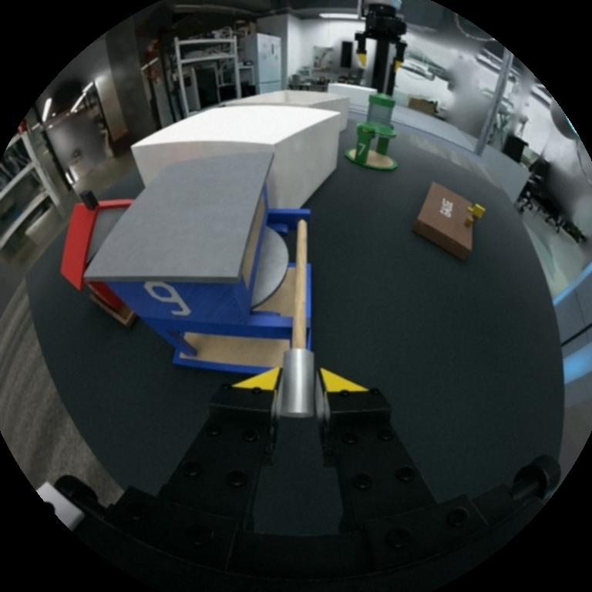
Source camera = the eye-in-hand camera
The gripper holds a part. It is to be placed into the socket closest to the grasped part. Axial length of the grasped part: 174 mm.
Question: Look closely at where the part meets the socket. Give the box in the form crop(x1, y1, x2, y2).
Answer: crop(270, 170, 370, 270)
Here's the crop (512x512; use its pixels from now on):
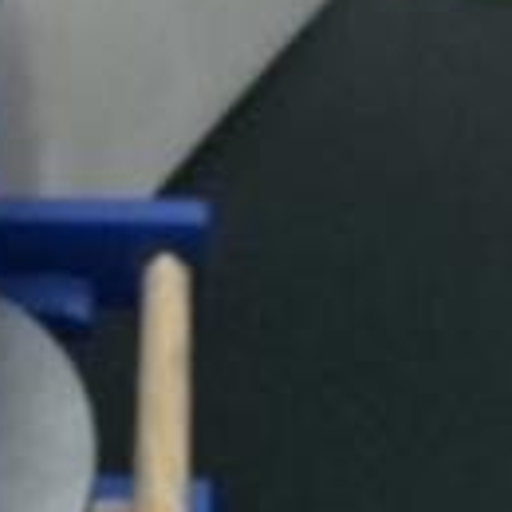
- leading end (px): [166, 261]
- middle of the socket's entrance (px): [149, 267]
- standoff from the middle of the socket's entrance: 3.4 mm
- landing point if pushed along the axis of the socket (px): [166, 250]
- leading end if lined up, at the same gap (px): [149, 277]
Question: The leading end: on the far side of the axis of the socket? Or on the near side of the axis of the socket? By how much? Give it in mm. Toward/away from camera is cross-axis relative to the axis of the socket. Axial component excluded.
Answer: 4.4 mm to the near side
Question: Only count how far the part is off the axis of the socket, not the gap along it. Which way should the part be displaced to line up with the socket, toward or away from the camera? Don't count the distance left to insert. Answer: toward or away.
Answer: away
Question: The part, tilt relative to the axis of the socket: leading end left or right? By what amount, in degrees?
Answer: 0.1° left
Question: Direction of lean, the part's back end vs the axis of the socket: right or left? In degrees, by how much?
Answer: 0.1° right
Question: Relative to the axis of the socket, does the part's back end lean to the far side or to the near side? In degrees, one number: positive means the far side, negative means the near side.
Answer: -6.7
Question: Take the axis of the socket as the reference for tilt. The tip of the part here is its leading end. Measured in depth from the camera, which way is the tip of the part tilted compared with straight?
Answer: Away from the camera
